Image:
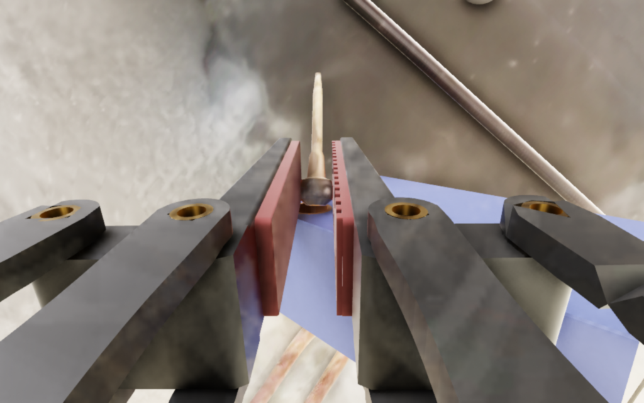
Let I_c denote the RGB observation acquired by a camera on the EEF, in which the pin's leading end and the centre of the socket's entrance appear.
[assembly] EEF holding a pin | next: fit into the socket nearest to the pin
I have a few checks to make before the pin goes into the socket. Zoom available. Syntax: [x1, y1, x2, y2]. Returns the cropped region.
[210, 80, 390, 260]
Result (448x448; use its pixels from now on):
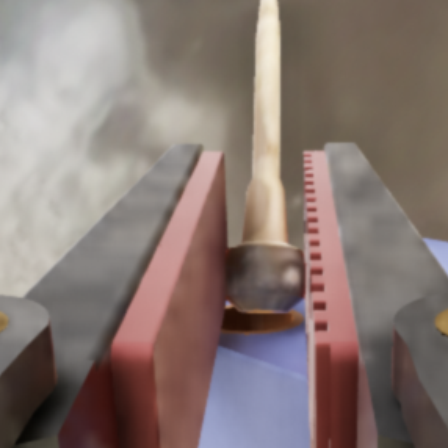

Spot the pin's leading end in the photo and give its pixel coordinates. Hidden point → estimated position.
(263, 312)

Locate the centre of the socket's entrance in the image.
(248, 318)

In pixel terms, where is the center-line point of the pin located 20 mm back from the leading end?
(266, 177)

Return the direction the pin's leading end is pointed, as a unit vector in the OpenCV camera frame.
[-0.02, 1.00, -0.06]

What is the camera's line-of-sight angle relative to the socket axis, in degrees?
72.9°

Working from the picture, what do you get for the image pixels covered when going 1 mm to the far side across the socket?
1.9

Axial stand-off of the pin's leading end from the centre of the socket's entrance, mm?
2.3 mm

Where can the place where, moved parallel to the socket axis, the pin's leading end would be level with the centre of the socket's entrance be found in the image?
(264, 327)

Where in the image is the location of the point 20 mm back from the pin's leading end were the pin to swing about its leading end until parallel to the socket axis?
(262, 175)

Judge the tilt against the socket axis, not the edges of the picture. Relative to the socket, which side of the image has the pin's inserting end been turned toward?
Left

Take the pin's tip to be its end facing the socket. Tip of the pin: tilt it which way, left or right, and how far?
1.6° to the right

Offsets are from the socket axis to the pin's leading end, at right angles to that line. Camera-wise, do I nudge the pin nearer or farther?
farther

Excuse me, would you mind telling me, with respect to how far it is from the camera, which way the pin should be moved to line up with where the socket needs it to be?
Farther from the camera

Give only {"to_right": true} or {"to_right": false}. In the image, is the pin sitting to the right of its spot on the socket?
{"to_right": true}

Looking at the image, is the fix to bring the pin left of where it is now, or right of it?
The fix is to bring it left.

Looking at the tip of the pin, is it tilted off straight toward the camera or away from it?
Toward

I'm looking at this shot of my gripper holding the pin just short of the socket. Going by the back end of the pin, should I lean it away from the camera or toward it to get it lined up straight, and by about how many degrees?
Toward the camera, 19.5°
